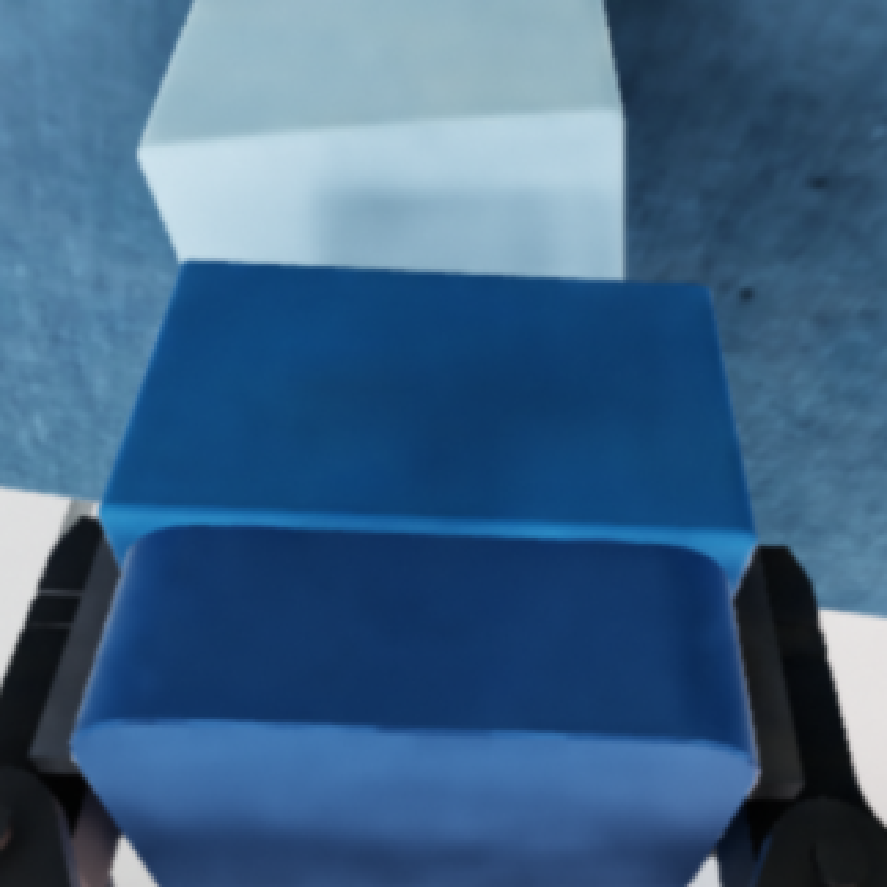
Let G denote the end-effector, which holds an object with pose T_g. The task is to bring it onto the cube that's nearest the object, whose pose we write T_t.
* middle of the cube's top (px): [415, 328]
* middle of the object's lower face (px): [444, 441]
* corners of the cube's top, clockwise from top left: [138, 159], [627, 118], [622, 454], [265, 477]
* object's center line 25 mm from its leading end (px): [434, 597]
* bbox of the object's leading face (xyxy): [177, 257, 714, 571]
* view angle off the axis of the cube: 43 deg
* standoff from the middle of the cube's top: 26 mm
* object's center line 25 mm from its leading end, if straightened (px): [440, 595]
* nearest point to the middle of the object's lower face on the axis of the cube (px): [408, 453]
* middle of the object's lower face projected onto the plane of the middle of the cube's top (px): [447, 316]

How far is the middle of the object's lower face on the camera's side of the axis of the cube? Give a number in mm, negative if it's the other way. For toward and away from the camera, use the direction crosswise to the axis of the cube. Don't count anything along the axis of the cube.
3

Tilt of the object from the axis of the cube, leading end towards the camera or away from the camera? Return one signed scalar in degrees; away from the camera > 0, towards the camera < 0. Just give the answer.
-1

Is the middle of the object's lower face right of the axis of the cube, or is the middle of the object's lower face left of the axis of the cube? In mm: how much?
5 mm right

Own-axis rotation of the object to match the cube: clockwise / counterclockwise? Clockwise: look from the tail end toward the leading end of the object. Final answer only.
counterclockwise

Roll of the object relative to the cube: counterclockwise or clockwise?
clockwise

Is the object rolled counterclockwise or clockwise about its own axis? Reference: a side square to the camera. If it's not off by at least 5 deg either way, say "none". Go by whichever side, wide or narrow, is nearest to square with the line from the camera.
none
